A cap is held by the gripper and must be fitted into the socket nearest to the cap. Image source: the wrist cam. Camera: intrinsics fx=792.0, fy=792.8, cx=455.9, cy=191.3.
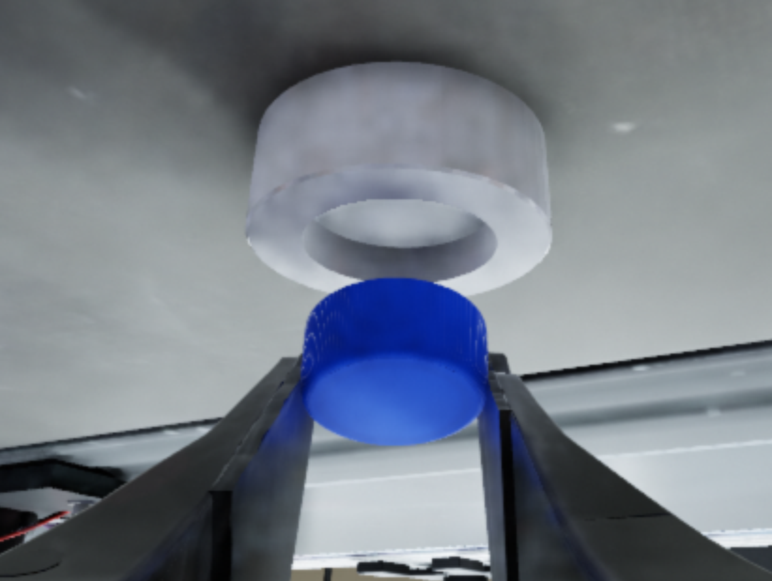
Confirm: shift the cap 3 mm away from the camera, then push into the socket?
Not yet. That move goes the wrong way. Tilt the cap's back end 15.7 degrees away from the camera, pivoting on its leading end. Shift the cap 3 mm toward the camera. Then push it straight in.

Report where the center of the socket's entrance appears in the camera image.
[400, 245]

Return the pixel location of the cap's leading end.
[396, 334]

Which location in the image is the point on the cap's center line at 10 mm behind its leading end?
[395, 385]

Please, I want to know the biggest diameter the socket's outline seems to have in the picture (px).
195

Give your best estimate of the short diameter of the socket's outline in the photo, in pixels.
85

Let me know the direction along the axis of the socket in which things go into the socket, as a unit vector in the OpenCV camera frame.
[-0.01, -0.87, 0.50]

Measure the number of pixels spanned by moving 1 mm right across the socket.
5.6

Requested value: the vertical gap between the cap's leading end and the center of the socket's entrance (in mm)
16

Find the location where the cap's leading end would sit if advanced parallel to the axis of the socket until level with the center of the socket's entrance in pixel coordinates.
[399, 252]
